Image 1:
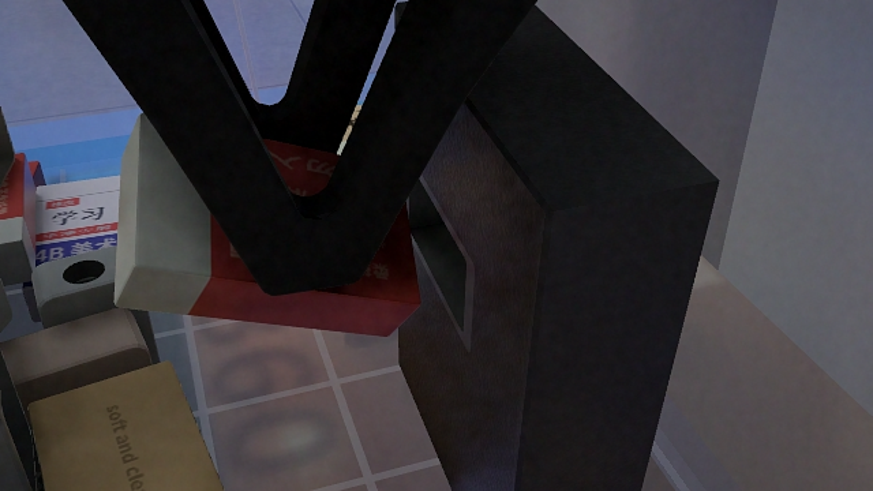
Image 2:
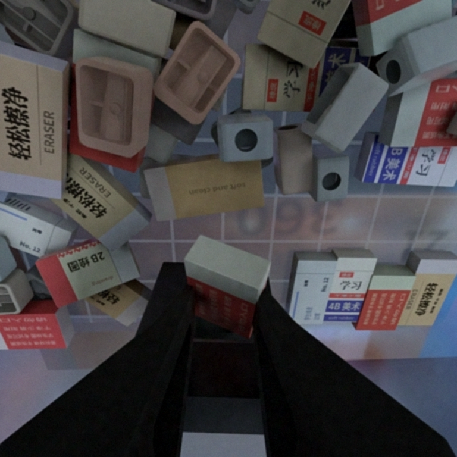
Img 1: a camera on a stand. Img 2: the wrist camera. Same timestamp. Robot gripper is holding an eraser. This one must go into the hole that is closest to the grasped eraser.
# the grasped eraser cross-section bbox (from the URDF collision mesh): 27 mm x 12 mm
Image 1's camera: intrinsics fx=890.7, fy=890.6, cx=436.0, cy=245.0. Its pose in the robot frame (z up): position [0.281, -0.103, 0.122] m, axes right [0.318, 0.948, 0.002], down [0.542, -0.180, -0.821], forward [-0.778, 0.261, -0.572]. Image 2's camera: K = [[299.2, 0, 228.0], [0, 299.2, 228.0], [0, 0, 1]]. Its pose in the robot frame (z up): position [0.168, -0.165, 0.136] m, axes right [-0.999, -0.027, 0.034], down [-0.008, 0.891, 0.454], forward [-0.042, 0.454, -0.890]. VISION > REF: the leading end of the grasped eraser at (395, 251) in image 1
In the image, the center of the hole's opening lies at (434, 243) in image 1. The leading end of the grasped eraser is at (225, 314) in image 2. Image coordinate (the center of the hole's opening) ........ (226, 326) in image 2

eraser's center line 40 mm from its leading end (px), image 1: (154, 211)
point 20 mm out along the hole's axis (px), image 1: (319, 265)
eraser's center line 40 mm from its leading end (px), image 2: (227, 266)
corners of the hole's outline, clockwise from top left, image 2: (194, 313), (257, 315), (260, 340), (190, 338)
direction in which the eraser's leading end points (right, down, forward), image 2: [-0.02, 0.64, 0.77]
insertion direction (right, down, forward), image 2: [-0.03, 0.89, 0.45]
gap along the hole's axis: 7.0 mm
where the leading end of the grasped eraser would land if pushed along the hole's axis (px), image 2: (225, 326)
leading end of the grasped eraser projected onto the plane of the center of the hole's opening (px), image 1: (435, 243)
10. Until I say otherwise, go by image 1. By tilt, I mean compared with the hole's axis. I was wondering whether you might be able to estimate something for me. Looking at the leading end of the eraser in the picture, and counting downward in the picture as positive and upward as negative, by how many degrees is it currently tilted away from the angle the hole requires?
+18°
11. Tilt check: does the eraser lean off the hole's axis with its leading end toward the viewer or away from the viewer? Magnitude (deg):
away, 15 degrees
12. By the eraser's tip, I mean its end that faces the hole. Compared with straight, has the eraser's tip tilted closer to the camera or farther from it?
Farther from the camera.
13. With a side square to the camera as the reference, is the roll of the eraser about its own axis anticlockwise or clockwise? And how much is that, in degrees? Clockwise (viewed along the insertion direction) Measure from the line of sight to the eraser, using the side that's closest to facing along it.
anticlockwise, 35 degrees
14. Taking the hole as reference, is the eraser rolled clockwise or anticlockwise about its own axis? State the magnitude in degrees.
clockwise, 23 degrees
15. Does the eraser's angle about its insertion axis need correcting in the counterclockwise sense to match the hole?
Yes.
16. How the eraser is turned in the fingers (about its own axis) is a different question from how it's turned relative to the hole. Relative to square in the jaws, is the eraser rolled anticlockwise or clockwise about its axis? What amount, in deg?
clockwise, 25 degrees
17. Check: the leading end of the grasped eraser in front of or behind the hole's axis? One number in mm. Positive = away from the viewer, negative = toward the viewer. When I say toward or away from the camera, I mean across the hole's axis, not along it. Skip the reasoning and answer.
-0.3
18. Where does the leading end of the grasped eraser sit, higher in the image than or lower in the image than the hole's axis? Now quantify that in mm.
0.0 mm
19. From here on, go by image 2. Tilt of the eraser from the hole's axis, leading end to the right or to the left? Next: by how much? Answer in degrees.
0 degrees
